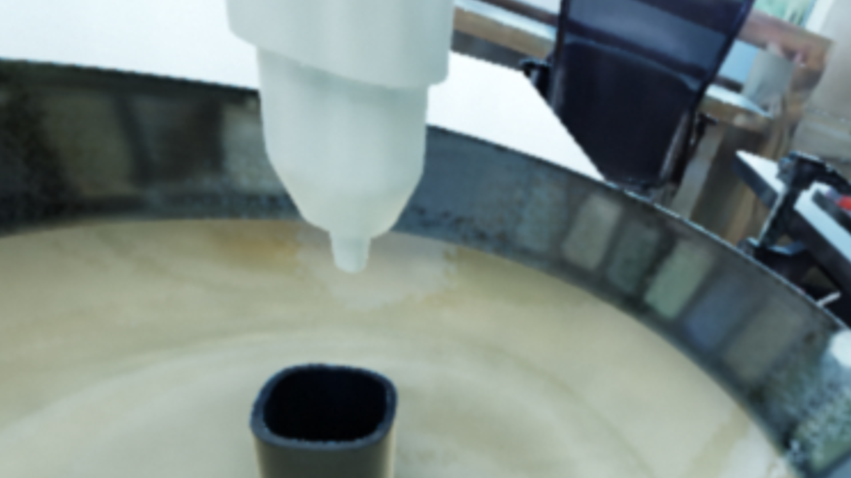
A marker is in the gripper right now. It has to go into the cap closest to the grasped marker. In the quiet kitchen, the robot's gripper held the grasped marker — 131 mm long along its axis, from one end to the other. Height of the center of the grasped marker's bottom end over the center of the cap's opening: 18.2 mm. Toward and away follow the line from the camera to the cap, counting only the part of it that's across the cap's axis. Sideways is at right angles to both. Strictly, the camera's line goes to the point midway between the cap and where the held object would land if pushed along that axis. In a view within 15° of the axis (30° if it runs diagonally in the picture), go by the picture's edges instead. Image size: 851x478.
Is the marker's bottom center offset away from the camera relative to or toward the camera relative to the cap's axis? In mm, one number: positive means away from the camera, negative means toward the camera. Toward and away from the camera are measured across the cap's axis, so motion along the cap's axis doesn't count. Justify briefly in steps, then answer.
Bottom at [351, 269], cap at [328, 403]
Gap along the axis ≈ 18.2 mm
Pushed straight in, it lands at [350, 374]
Its miss has a component of 28.5 px away from the camera
Scale that way ≈ 4.5 px/mm
Offset = 28.5 / 4.5 = 6.3 mm
Answer: 6.3

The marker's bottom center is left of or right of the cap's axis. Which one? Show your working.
Bottom at [351, 269], cap at [328, 403]
Gap along the axis ≈ 18.2 mm
Pushed straight in, it lands at [350, 374]
Its miss has a component of 22.4 px right
Scale that way ≈ 7.67 px/mm
Offset = 22.4 / 7.67 = 2.9 mm
Answer: right

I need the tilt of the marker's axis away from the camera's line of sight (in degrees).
60°

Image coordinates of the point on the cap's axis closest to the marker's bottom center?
[325, 294]
